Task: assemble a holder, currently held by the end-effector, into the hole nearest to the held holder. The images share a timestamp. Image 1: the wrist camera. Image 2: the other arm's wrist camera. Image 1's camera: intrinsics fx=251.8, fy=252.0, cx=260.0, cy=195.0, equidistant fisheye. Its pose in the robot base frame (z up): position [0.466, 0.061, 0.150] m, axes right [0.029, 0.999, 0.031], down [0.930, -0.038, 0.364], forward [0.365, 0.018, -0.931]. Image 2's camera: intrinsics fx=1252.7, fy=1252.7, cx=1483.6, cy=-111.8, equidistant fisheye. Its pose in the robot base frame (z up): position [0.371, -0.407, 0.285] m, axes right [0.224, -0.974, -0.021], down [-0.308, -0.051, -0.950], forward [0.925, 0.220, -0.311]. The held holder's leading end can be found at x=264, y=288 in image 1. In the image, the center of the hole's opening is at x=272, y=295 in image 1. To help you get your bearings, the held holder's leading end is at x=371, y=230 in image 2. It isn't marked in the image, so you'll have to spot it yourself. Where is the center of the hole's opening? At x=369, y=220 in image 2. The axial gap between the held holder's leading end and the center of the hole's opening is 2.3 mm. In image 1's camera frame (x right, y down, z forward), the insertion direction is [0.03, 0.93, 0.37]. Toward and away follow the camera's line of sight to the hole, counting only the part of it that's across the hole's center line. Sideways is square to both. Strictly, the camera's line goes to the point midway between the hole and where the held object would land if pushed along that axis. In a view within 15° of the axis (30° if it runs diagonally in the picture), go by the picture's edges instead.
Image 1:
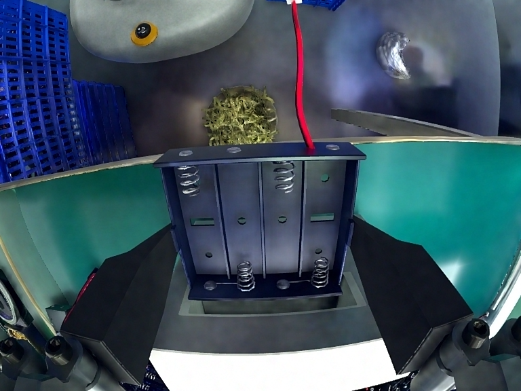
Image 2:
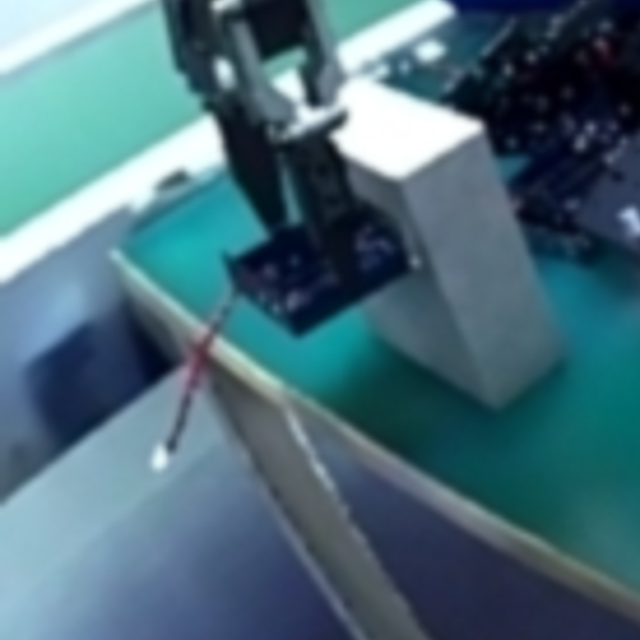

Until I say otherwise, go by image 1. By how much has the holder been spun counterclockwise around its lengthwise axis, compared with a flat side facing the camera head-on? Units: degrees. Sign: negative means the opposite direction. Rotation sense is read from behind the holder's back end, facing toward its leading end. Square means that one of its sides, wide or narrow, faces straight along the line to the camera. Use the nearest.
-0.9
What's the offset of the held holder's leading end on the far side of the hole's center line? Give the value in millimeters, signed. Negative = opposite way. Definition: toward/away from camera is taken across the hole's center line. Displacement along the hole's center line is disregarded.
+2
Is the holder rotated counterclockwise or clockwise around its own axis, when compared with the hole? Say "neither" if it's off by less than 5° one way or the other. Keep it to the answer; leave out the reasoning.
neither
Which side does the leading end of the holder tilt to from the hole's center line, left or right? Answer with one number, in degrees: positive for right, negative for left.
+0.6
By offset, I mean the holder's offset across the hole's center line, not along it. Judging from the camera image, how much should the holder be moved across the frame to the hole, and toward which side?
3 mm toward the right
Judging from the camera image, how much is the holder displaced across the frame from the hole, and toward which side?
3 mm toward the left
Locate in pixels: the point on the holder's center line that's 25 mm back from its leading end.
x=262, y=240
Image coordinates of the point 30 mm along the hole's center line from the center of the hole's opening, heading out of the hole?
x=272, y=234
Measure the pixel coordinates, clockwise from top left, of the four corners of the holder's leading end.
x=195, y=275, x=333, y=271, x=342, y=296, x=188, y=301
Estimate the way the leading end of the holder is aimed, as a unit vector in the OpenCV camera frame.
[0.04, 0.90, 0.43]
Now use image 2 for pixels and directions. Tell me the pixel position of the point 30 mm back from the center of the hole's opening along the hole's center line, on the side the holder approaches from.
x=313, y=257
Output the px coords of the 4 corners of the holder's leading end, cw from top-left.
x=331, y=192, x=402, y=232, x=414, y=270, x=342, y=227
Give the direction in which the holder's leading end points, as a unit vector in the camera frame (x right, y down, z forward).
[0.21, -0.24, 0.95]
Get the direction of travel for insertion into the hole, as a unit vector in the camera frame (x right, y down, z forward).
[0.22, -0.31, 0.92]
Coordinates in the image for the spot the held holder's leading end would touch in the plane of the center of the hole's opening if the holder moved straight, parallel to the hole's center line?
x=375, y=227
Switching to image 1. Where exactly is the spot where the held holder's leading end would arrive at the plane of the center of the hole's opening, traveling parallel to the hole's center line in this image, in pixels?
x=264, y=292
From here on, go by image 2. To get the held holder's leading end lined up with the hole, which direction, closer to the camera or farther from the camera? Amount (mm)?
2 mm farther
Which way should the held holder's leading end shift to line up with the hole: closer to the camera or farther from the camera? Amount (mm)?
2 mm farther
